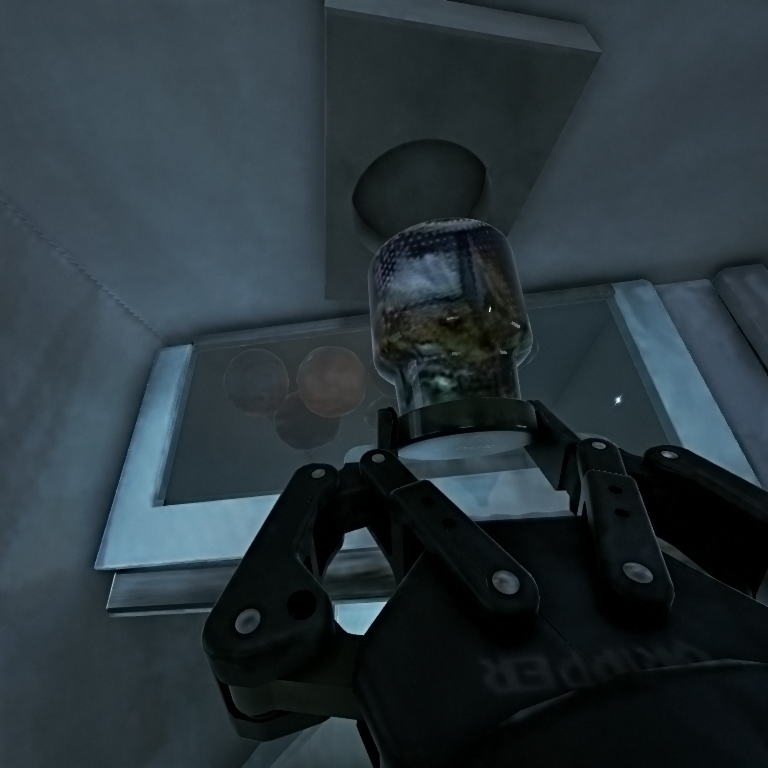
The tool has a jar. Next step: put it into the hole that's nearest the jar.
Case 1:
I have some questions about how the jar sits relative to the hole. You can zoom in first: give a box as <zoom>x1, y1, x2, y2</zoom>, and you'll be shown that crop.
<zoom>270, 50, 720, 500</zoom>
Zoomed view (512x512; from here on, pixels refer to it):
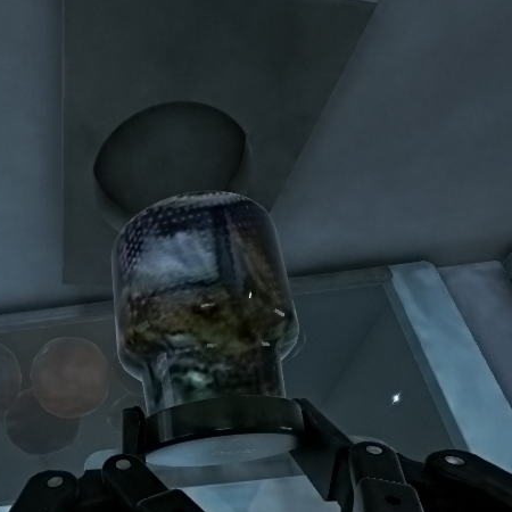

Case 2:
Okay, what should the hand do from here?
Tilt the jar's back end 7° towards the camera, pivoting on its leading end. Move the jar 4 mm left and 9 mm towards the camera. Then slide it straight in.
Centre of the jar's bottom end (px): (190, 247)
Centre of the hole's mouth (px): (171, 184)
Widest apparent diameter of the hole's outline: 166 px
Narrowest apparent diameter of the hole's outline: 139 px
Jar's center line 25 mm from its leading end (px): (198, 296)
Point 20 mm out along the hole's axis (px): (176, 215)
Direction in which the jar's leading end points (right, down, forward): [-0.07, -0.93, 0.36]
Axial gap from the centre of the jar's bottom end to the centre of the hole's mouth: 32 mm
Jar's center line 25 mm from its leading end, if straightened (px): (198, 292)
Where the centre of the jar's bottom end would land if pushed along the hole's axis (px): (182, 198)
